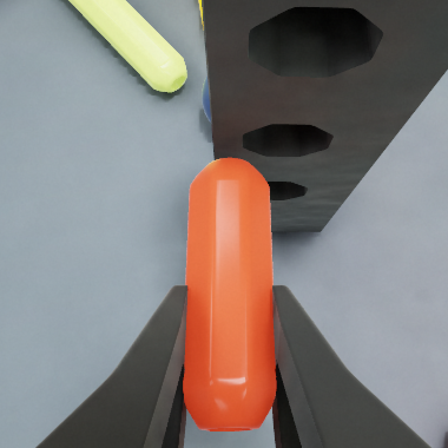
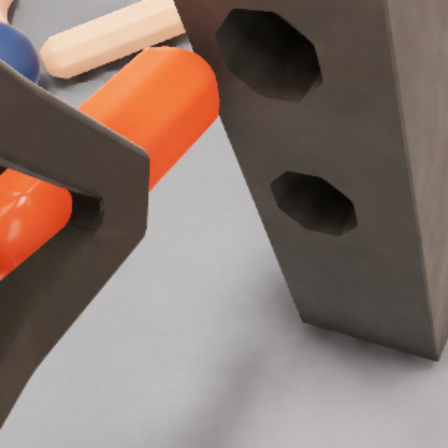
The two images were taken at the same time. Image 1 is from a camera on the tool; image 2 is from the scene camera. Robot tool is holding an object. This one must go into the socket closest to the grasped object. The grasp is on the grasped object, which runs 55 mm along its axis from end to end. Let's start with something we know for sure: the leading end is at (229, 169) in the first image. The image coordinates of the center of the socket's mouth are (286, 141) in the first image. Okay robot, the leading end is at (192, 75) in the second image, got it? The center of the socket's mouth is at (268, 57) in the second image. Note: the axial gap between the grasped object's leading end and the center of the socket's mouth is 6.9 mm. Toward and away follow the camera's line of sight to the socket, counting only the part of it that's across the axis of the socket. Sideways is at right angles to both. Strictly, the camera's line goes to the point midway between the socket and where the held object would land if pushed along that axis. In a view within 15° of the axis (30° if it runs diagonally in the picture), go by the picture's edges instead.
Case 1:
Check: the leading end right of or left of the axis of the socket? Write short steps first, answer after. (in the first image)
Leading end at (229, 169), socket at (286, 141)
Gap along the axis ≈ 6.9 mm
Pushed straight in, it lands at (230, 141)
Its miss has a component of 56.6 px left
Scale that way ≈ 4.22 px/mm
Offset = 56.6 / 4.22 = 13.4 mm
=> Left
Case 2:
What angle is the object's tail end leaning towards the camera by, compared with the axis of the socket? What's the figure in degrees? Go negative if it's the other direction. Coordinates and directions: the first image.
11
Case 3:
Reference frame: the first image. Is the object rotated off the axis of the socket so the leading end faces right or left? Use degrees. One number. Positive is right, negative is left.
-1
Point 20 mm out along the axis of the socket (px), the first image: (288, 224)
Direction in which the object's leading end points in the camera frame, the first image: [-0.02, -0.87, 0.50]
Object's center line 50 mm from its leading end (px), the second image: (18, 244)
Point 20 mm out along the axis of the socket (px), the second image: (218, 133)
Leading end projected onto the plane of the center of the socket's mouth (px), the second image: (209, 51)
